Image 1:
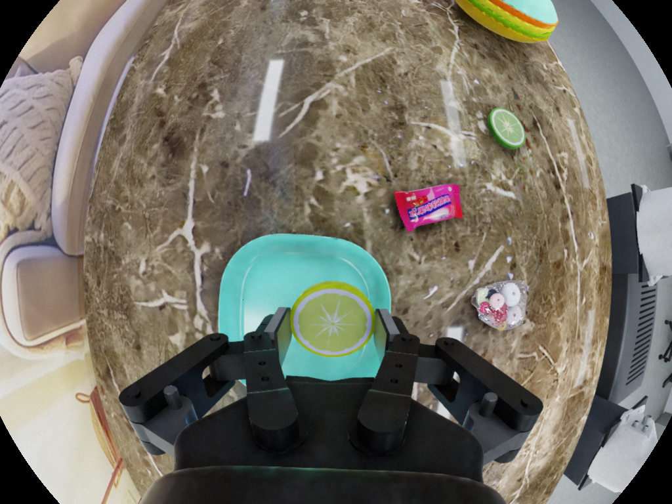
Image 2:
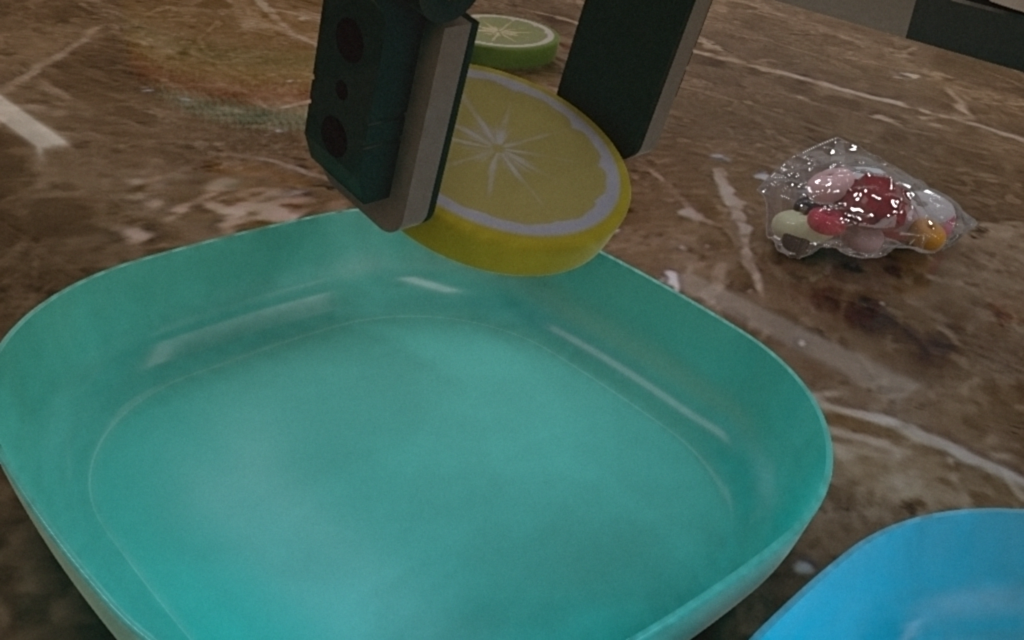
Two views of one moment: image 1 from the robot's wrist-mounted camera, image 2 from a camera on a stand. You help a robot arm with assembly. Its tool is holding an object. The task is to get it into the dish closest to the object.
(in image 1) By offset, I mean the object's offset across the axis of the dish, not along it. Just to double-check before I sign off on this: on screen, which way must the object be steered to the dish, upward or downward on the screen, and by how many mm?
Downward, 11.2 mm
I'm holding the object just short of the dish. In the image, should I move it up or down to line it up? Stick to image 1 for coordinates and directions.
down
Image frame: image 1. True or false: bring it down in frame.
True
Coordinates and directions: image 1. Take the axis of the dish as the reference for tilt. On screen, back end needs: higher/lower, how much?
Higher, 19°
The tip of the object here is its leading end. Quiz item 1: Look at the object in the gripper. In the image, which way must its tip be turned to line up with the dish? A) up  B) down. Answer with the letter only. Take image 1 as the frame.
B
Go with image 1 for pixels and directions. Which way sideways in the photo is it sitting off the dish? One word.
right
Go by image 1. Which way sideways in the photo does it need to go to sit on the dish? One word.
left
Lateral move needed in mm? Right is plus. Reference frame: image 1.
-24.4 mm
